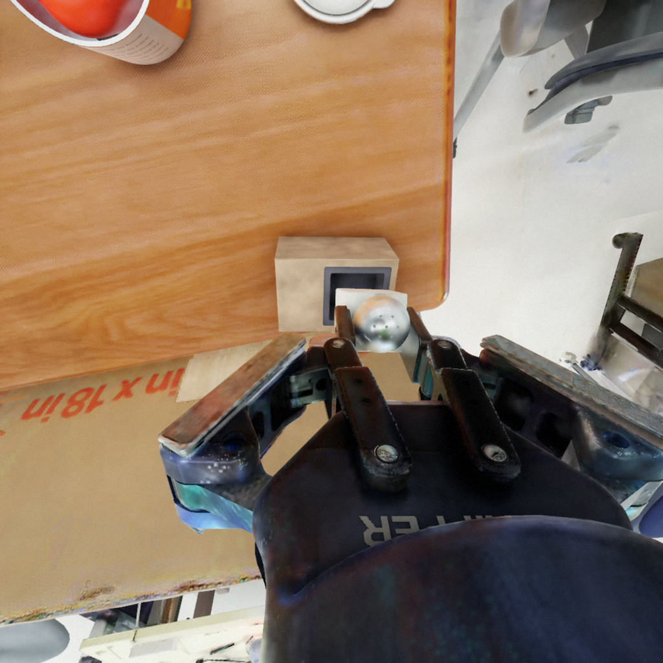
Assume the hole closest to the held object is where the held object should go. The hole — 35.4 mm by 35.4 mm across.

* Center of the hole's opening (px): (355, 297)
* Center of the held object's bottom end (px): (361, 315)
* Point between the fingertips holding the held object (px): (372, 322)
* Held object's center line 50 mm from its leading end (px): (374, 321)
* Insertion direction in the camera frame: [-0.08, -0.54, 0.84]
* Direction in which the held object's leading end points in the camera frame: [-0.04, -0.10, 0.99]
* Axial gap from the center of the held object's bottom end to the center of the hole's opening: 13.3 mm
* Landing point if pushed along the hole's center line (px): (358, 306)
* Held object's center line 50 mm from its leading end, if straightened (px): (375, 363)
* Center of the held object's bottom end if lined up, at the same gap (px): (358, 307)

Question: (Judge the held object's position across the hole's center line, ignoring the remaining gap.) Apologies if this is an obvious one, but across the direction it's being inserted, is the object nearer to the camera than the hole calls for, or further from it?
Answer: further

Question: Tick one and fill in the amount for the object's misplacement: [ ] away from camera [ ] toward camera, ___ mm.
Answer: Away from camera, 6.9 mm

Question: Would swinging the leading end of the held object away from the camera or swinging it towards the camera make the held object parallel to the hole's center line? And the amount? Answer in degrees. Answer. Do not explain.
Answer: Towards, 26 degrees

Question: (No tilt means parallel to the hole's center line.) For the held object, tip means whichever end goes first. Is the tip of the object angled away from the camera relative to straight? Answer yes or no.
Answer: yes

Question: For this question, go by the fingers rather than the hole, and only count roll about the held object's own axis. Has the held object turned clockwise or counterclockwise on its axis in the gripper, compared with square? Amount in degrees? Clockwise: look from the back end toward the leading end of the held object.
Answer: Clockwise, 1 degree
